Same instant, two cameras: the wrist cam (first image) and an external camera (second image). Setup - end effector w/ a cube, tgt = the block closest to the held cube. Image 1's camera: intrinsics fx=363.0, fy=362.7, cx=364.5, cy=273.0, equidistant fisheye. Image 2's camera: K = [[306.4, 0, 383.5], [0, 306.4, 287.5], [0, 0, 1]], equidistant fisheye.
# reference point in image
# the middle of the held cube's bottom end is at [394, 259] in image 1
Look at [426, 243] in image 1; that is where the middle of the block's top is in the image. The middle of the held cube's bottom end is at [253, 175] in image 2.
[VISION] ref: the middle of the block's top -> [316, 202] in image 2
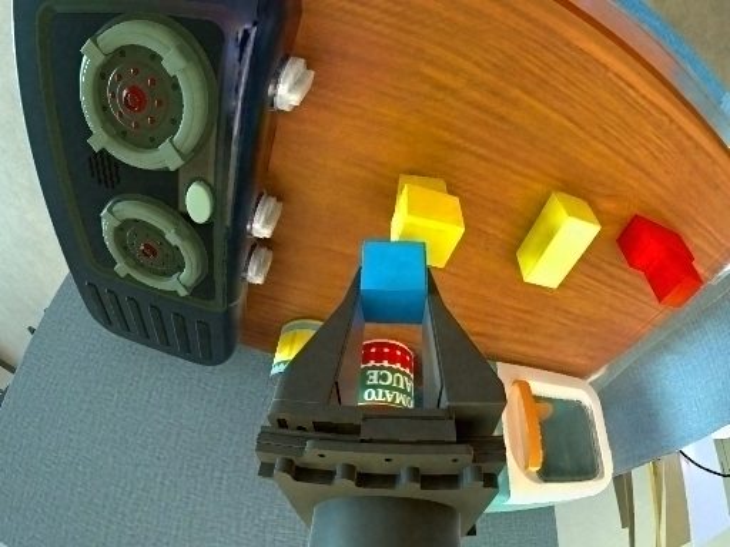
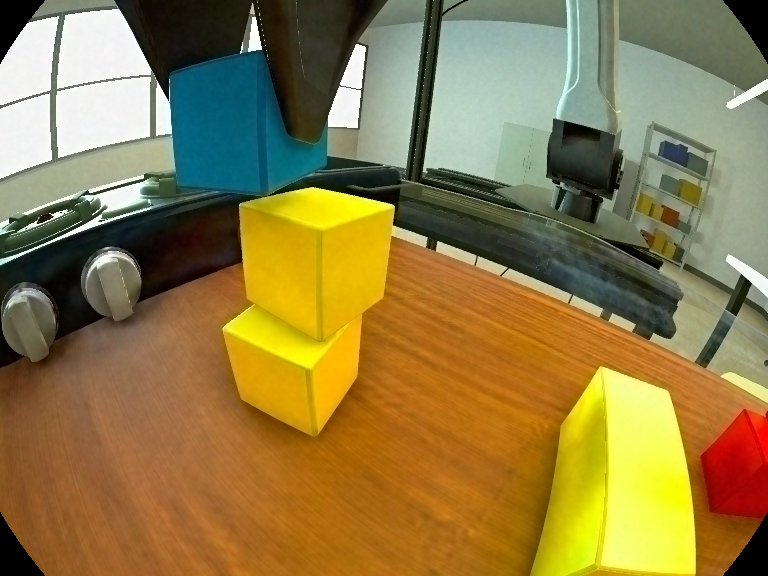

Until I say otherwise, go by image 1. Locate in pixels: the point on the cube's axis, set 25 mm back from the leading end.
[392, 300]
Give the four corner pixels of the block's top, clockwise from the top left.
[406, 213], [465, 229], [444, 269], [389, 256]
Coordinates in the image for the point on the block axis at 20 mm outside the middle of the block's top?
[427, 271]
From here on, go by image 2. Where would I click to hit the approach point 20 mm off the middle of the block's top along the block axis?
[320, 123]
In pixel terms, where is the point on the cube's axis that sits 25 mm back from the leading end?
[250, 78]
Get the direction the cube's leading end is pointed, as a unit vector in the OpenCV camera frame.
[-0.08, 0.82, 0.57]
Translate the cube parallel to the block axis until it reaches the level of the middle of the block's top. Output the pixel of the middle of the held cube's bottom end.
[253, 200]
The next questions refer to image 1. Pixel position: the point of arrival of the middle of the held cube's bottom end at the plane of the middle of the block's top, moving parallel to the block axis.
[394, 250]
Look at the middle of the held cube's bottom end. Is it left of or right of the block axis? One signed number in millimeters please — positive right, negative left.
-16.2
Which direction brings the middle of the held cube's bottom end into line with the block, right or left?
right
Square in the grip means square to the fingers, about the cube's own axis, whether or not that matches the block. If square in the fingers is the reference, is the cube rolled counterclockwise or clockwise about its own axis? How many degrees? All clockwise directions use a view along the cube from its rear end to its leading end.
clockwise, 1°
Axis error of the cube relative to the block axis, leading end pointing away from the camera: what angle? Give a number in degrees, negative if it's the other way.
-6
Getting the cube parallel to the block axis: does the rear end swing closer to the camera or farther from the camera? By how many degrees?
closer, 6°
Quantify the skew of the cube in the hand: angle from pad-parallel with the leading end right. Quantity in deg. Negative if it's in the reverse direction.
0
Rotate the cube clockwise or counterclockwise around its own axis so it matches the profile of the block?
clockwise
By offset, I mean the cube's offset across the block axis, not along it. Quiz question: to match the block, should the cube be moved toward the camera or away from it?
Toward it
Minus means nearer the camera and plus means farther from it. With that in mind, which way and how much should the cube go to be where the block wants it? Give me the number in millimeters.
-4.9 mm
